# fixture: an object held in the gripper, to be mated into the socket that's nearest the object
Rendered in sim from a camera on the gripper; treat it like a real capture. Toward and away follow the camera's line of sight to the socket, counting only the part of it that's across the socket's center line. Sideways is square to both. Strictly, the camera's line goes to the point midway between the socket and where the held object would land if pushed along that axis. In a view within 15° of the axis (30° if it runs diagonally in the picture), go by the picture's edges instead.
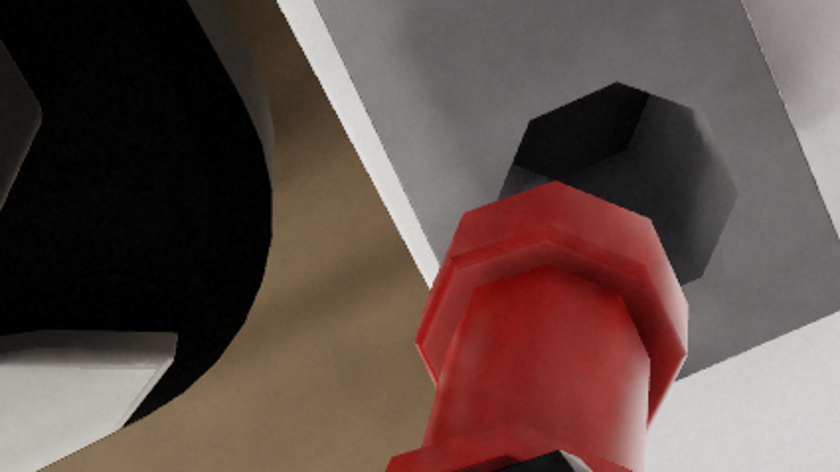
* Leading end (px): [557, 293]
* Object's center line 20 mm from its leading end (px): [536, 425]
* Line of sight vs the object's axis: 28°
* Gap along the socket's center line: 27 mm
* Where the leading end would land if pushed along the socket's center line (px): [516, 184]
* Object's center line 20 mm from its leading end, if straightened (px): [599, 404]
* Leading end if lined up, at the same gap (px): [675, 310]
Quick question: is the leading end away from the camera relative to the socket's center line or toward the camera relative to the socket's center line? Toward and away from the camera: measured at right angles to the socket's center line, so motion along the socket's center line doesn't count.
Toward
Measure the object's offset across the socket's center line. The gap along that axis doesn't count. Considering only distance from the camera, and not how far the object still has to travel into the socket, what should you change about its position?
Move it farther from the camera
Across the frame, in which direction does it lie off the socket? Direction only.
left
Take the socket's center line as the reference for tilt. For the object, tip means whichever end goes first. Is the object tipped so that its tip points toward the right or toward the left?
Its tip points toward the right.
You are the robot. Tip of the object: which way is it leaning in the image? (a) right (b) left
a
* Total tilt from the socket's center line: 13°
